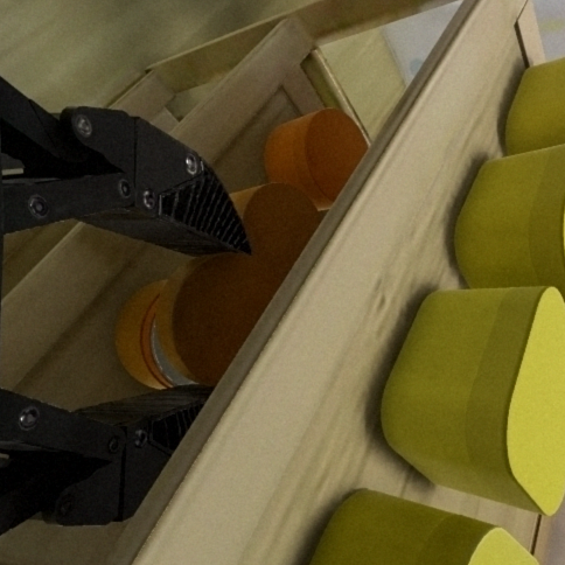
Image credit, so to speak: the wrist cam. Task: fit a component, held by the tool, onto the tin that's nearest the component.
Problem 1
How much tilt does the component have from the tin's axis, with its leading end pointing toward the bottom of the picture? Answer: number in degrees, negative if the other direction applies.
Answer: 1
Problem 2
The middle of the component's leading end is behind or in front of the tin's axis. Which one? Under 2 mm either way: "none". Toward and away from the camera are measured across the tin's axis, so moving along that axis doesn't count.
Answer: in front
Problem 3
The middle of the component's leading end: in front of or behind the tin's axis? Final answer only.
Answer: in front
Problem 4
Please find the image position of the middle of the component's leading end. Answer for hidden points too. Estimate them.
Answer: (222, 320)
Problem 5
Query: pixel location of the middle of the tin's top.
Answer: (211, 336)
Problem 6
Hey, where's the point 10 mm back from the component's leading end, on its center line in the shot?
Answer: (237, 320)
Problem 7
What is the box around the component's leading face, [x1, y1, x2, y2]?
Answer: [154, 254, 275, 385]
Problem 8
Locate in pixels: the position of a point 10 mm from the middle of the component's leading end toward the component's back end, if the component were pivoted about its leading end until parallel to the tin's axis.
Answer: (237, 320)
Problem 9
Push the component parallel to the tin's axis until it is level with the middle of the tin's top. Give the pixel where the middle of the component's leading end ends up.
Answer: (197, 319)
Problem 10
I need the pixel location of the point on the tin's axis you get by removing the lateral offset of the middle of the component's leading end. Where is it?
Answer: (236, 338)
